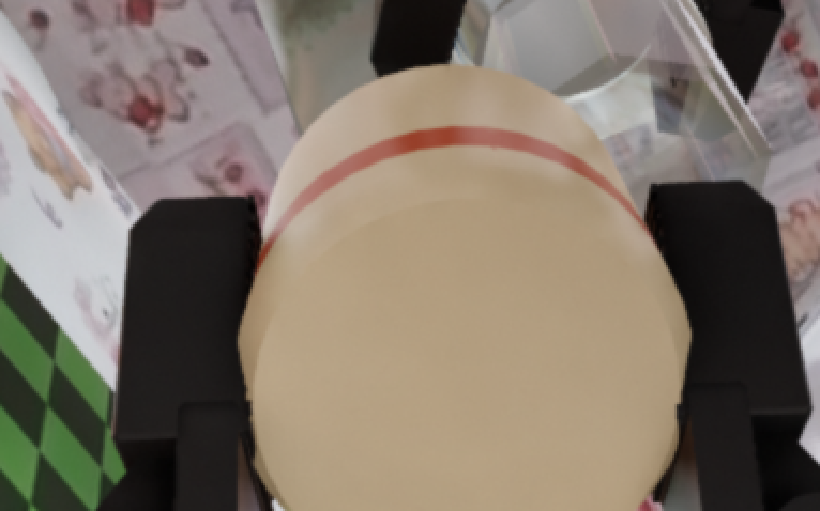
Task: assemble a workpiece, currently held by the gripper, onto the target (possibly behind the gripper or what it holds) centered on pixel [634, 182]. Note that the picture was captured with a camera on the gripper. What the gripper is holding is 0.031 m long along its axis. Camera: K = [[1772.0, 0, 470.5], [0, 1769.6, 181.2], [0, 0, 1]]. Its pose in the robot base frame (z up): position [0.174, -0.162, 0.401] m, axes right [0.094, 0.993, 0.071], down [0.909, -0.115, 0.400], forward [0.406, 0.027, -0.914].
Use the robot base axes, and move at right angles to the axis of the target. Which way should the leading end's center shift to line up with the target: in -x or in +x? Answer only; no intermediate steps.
+x
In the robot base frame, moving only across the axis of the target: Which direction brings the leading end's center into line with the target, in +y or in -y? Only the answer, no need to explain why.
+y
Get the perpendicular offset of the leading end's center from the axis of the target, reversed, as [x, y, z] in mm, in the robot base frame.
[1.5, 17.0, 0.0]
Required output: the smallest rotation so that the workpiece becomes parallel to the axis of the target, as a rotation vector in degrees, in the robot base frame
[-1, 6, 0]
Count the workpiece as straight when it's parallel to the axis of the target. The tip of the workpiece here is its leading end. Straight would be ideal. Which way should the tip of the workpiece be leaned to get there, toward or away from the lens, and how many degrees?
Toward the lens, 6°
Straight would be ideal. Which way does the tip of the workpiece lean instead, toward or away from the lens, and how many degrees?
Away from the lens, 6°
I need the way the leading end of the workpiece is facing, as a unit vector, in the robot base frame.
[0.11, 0.01, -0.99]
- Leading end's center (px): (448, 241)
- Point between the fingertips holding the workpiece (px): (452, 219)
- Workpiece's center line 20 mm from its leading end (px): (459, 335)
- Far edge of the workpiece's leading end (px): (494, 402)
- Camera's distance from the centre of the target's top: 15.7 cm
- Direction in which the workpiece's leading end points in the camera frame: [-0.05, -0.30, 0.95]
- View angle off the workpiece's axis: 20°
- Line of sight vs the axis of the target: 25°
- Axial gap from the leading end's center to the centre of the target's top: 11 mm
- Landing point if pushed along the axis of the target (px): (441, 189)
